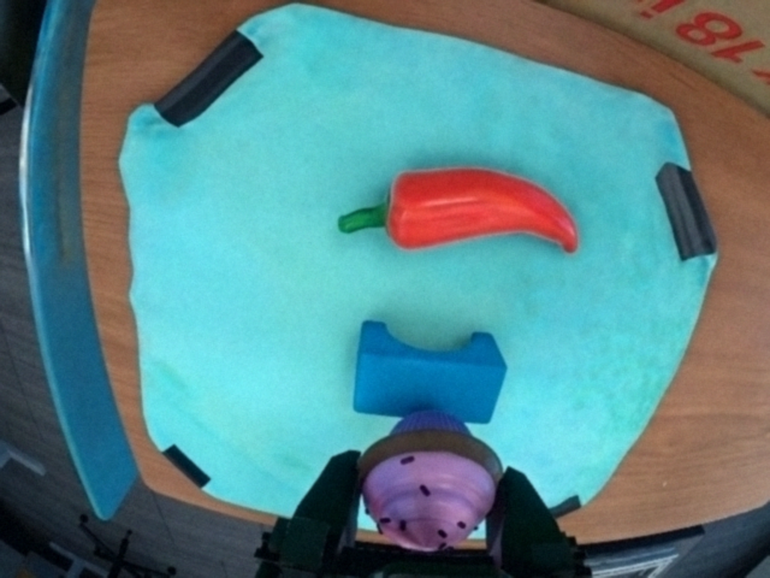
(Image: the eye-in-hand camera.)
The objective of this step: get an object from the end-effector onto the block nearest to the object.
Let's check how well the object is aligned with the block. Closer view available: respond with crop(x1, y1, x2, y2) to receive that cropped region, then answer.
crop(270, 258, 590, 578)
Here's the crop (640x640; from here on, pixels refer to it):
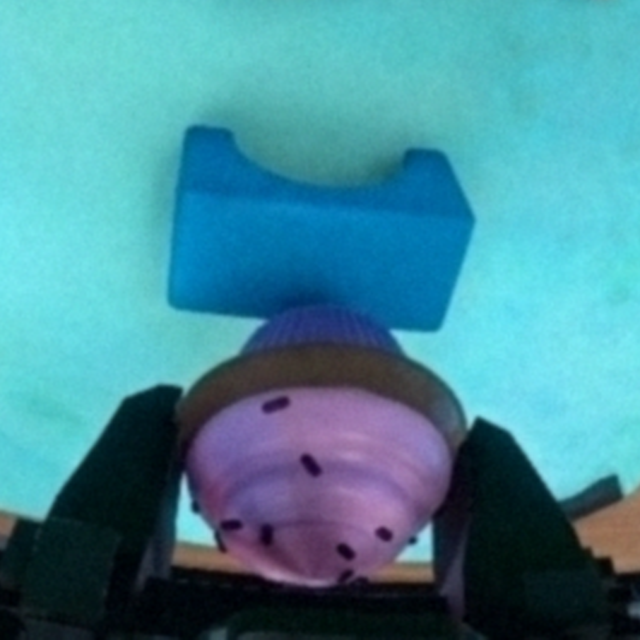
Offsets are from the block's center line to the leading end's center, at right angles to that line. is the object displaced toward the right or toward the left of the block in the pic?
toward the left
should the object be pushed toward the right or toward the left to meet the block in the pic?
toward the right
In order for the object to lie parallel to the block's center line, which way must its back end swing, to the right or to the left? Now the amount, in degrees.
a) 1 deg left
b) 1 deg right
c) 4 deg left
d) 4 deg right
d
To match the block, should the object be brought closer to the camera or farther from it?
Closer
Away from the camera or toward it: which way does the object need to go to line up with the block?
toward
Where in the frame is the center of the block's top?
[321, 271]
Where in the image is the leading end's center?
[321, 359]
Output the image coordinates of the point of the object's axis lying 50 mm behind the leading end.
[314, 576]
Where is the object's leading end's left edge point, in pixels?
[243, 362]
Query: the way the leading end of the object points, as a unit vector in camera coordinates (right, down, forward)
[0.11, -0.38, 0.92]
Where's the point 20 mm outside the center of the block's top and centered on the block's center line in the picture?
[328, 339]
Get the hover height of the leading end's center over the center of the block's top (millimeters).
10 mm
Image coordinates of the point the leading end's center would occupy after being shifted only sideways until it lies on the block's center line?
[324, 303]
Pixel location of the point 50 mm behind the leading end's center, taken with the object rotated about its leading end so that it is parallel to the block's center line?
[338, 575]
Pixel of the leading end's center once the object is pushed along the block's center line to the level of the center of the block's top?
[319, 327]
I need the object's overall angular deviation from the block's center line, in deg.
4 deg
